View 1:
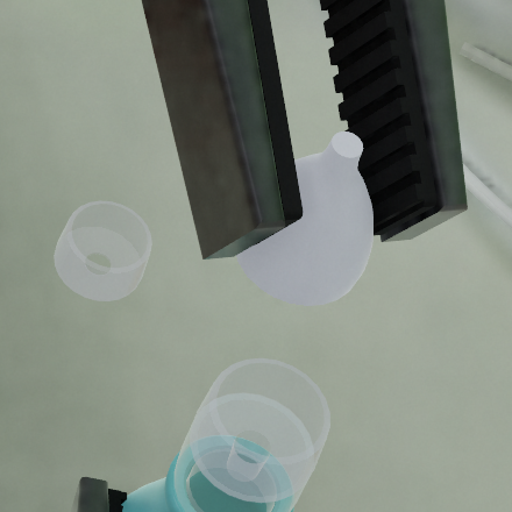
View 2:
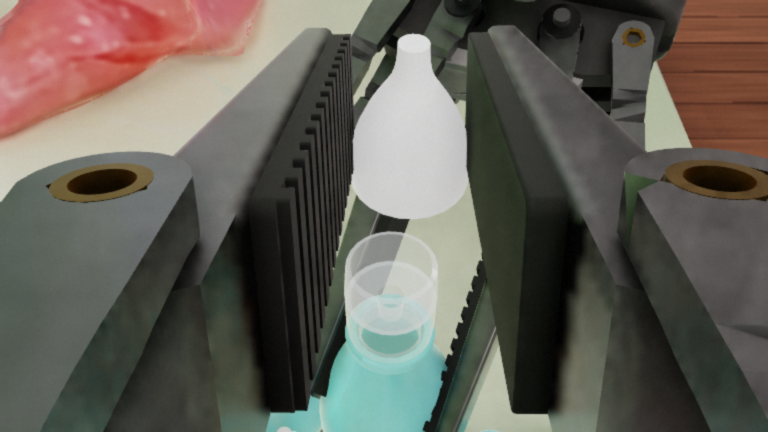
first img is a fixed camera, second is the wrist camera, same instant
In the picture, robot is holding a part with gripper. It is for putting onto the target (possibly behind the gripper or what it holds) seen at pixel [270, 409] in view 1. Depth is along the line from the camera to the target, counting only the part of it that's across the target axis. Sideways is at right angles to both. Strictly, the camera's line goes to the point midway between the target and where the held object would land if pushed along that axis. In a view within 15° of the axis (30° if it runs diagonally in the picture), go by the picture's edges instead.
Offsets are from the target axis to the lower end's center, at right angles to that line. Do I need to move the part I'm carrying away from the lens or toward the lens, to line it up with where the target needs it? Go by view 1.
I need to move it toward the lens.
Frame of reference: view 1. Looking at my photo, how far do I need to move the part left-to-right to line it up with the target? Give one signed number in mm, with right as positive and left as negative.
+7 mm
